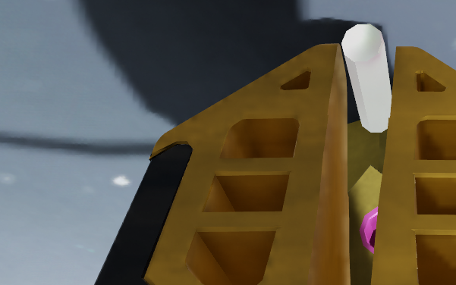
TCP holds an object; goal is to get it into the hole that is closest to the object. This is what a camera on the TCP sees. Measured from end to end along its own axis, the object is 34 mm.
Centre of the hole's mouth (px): [384, 230]
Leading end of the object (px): [377, 116]
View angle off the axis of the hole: 8 deg
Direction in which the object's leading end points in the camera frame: [0.08, 0.37, 0.93]
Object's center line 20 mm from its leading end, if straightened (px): [371, 85]
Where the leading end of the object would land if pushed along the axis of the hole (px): [383, 152]
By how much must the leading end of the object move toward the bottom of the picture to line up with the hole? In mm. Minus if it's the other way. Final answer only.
18
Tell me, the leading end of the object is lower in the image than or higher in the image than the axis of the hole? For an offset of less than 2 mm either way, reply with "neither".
Higher
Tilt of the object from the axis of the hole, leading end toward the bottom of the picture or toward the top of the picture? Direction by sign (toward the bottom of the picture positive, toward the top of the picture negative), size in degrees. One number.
5
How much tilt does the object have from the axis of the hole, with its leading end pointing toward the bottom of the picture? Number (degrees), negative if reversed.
5
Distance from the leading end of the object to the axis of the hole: 18 mm
